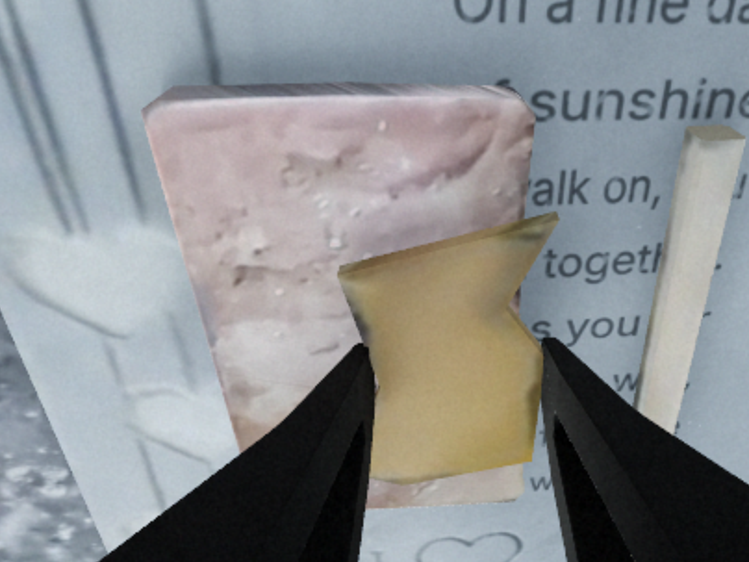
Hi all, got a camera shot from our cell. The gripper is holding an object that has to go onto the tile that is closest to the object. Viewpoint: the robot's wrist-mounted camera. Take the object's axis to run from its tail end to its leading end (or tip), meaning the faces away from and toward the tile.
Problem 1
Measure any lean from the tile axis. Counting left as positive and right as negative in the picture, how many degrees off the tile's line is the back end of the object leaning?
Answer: 4°

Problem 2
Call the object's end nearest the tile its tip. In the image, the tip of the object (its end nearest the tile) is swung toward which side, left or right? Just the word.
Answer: right

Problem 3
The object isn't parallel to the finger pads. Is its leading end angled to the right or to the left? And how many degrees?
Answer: Hard to tell from this view: probably between 26° left and 4° right. A closer look or another angle would help.

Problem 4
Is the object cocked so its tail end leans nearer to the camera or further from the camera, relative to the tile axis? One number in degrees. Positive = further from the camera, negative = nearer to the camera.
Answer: 0

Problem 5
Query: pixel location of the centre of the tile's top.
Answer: (376, 349)

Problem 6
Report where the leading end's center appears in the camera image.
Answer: (440, 359)

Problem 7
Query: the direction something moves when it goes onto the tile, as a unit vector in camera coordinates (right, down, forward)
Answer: [-0.11, -0.43, 0.89]

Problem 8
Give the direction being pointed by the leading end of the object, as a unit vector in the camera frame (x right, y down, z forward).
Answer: [-0.04, -0.44, 0.90]

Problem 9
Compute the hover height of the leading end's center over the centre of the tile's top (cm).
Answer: 0.41

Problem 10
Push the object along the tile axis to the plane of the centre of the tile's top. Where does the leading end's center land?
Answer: (439, 345)
